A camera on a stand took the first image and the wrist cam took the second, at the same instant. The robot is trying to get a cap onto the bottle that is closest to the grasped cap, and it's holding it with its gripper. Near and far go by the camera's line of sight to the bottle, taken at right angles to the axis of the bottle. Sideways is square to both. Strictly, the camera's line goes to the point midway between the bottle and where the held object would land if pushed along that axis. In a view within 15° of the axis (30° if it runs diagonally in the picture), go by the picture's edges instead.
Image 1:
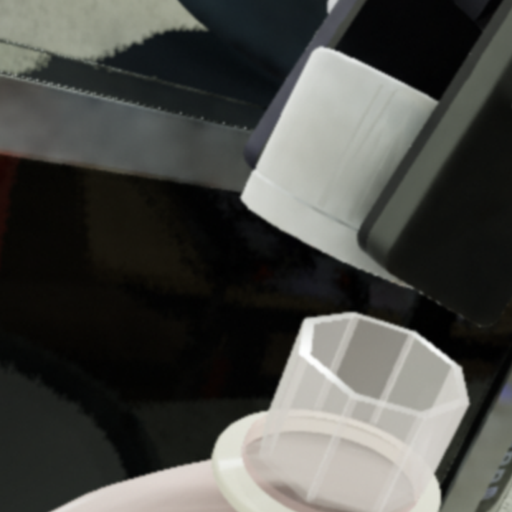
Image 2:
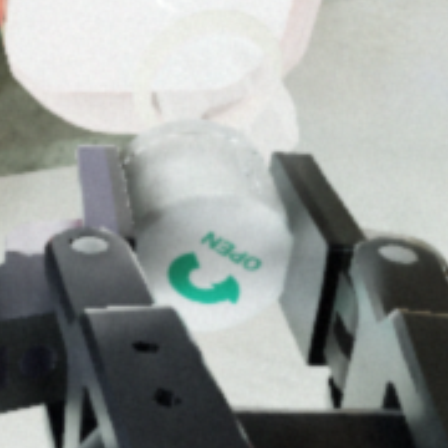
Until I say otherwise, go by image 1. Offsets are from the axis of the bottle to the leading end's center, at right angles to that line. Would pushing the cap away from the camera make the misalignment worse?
Yes
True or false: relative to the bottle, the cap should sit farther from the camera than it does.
False
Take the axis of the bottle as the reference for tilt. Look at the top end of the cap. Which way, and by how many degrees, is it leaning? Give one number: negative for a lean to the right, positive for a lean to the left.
-2°
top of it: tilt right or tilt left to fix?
left
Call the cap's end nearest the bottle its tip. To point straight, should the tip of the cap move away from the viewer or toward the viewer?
away
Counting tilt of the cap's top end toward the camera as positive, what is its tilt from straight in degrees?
-12°
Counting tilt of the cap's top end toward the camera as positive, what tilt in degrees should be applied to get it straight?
12°
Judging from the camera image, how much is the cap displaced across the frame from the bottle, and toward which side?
10.1 mm toward the left
